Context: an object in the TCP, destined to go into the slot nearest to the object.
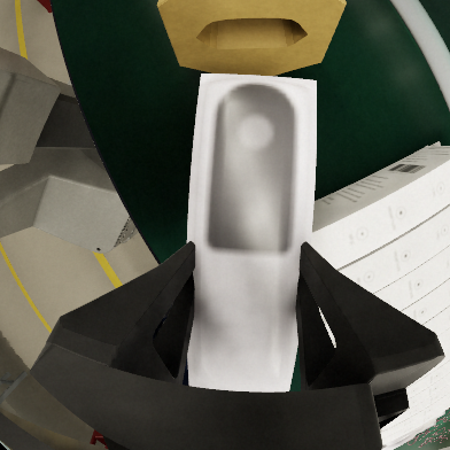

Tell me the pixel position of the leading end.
(259, 75)
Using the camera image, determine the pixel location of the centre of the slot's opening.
(252, 34)
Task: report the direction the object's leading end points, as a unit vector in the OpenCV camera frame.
[0.06, -1.00, 0.07]
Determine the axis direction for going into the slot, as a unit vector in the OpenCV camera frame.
[-0.04, -0.98, 0.21]
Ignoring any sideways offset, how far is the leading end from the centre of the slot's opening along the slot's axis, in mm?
24.3 mm
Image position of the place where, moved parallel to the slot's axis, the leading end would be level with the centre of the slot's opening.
(256, 37)
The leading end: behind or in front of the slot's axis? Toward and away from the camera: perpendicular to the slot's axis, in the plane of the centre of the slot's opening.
behind
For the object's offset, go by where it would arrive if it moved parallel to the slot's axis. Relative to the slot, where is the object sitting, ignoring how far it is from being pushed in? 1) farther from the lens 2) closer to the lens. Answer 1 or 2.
1
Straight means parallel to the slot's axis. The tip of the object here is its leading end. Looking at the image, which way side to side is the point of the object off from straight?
Right
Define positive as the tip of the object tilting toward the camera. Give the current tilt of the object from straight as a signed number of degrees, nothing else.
8
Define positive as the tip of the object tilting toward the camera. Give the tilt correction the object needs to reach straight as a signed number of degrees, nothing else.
-8
